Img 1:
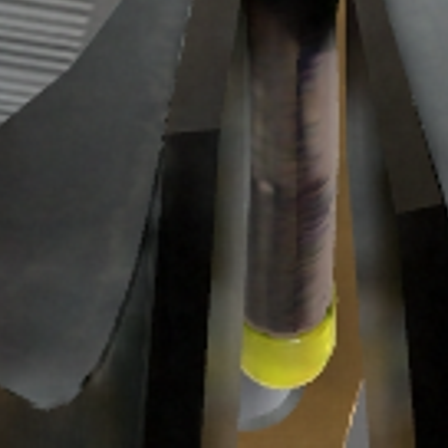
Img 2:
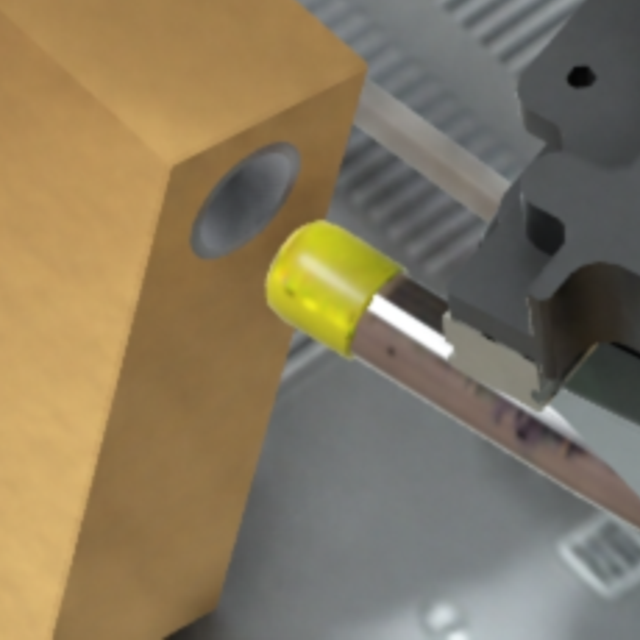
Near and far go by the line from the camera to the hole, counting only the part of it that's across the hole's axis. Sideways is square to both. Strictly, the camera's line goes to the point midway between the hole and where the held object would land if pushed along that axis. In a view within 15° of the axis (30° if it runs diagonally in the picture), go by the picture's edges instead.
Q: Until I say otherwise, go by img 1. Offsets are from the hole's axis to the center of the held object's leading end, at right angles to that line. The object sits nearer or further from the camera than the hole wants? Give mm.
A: Nearer, 1.2 mm.

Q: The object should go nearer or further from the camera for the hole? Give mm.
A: Further, 1.2 mm.

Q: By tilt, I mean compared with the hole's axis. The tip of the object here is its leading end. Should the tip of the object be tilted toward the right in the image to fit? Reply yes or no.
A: no

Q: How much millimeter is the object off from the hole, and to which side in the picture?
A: 3.2 mm to the right

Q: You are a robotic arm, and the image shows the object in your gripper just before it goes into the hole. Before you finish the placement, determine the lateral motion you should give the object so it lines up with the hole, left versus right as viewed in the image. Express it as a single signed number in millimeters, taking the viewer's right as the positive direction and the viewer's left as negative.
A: -3.2 mm
